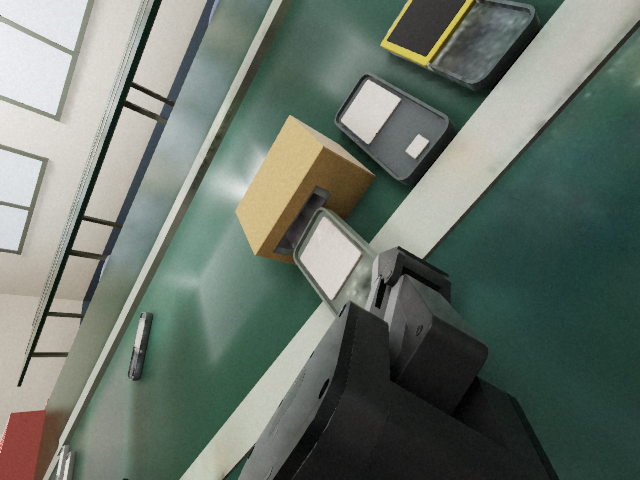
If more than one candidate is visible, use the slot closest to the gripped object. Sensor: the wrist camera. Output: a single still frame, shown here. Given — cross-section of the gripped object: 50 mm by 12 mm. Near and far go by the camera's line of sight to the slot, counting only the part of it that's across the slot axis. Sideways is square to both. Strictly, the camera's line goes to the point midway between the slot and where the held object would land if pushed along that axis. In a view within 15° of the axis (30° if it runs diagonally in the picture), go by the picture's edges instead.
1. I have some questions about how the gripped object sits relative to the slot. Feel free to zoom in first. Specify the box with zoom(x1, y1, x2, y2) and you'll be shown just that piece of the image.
zoom(230, 150, 430, 350)
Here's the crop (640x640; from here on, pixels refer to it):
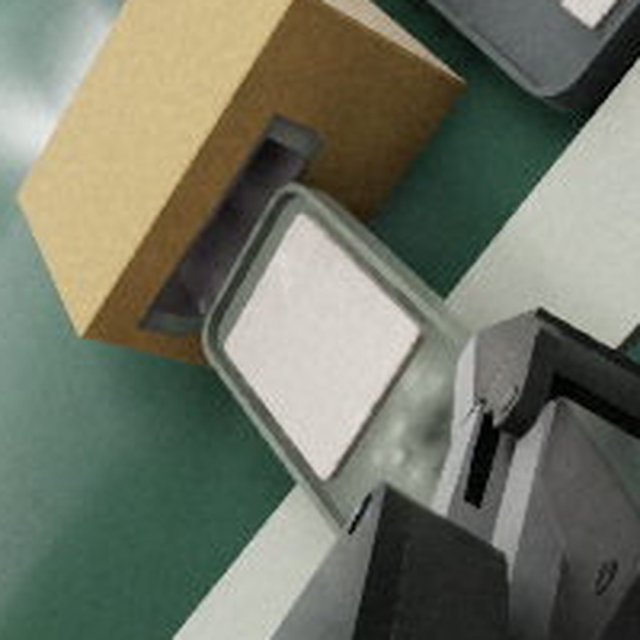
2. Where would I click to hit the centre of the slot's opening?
(230, 234)
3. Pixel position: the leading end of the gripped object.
(255, 261)
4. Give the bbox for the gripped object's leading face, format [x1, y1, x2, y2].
[200, 185, 311, 332]
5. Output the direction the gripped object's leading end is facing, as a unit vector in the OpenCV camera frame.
[-0.48, -0.53, 0.70]
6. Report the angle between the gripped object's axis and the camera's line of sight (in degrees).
43
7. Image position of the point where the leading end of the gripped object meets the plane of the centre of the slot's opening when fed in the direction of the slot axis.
(253, 258)
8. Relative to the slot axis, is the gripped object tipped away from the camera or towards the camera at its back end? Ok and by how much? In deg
1° towards
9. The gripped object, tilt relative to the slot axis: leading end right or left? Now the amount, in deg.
5° left
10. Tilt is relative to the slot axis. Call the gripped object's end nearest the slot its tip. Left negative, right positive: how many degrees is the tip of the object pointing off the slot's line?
-5°
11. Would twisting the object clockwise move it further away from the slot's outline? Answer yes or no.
No
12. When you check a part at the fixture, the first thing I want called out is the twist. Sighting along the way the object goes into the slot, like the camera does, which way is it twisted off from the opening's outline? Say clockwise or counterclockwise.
counterclockwise
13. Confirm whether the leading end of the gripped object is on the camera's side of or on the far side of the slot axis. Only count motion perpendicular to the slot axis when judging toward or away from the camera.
far side
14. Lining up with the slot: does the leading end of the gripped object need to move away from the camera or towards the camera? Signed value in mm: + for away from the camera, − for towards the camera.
-11.0
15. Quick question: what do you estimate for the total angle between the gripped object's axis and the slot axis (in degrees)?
5
